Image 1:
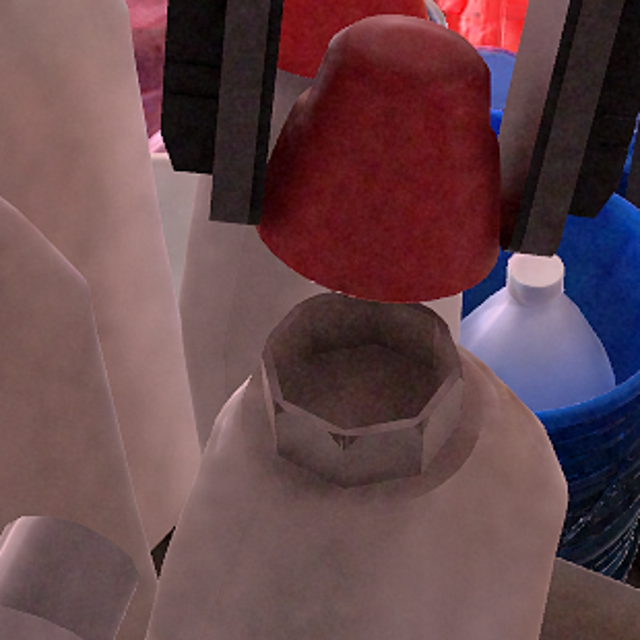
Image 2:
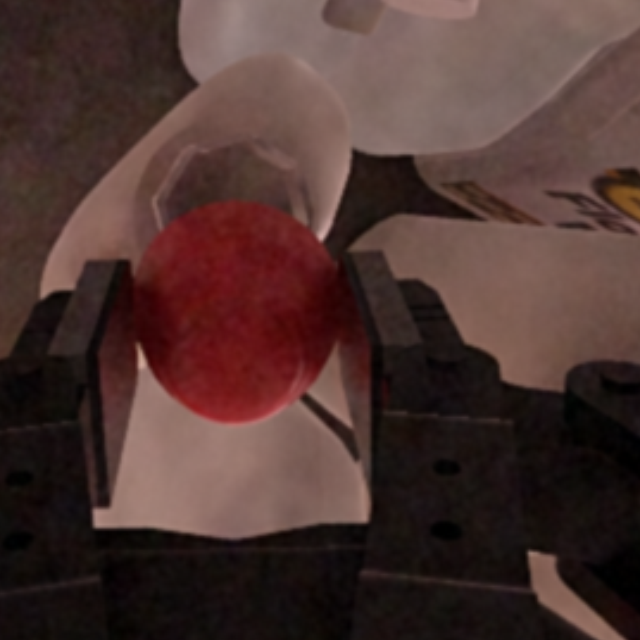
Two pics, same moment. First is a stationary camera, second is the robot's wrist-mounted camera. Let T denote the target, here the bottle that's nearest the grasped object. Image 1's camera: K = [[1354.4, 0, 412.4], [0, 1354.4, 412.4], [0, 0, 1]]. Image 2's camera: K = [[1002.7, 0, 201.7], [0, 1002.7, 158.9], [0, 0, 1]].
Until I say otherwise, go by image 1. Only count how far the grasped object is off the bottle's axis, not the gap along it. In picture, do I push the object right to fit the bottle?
No
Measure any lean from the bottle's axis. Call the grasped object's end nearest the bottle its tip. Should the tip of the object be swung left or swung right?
It should be swung right.
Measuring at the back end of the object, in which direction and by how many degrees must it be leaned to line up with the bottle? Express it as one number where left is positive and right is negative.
+10°
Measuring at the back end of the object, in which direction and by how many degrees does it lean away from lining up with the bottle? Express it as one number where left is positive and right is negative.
-10°
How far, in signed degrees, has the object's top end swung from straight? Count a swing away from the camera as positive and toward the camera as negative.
+8°
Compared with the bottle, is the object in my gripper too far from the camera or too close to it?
It's too far from the camera.
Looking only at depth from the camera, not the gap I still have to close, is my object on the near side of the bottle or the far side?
It's on the far side.
